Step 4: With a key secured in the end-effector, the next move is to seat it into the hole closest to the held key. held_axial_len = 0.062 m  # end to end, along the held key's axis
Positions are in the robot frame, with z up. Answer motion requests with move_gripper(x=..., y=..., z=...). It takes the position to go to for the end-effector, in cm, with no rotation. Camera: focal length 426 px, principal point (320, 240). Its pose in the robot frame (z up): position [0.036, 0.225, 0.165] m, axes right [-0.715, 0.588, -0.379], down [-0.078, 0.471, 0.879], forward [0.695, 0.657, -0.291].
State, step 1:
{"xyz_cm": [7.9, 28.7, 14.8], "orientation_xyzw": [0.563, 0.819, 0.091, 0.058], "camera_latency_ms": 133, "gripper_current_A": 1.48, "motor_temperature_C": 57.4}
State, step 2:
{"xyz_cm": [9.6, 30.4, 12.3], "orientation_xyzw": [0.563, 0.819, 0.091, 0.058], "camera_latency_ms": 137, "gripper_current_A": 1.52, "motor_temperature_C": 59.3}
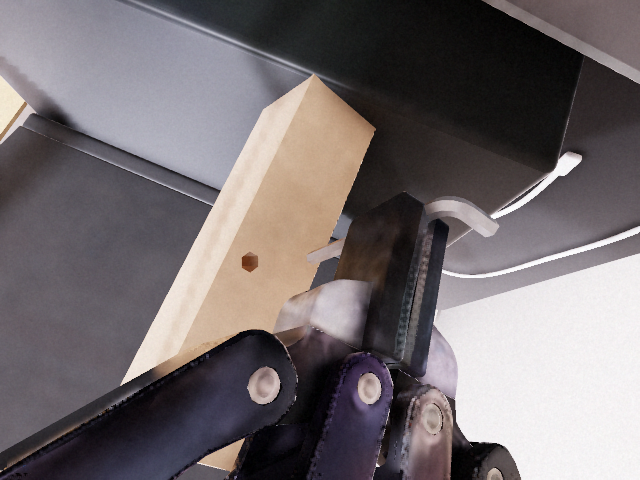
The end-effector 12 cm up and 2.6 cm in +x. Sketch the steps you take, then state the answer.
Now at [9.6, 30.4, 12.3]
Move by [2.6, 0.0, 12.0]
x: 9.6 + 2.6 = 12.2
y: 30.4 + 0.0 = 30.4
z: 12.3 + 12.0 = 24.3
=> move_gripper(x=12.2, y=30.4, z=24.3)

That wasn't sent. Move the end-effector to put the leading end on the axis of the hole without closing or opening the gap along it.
move_gripper(x=9.8, y=29.7, z=12.8)
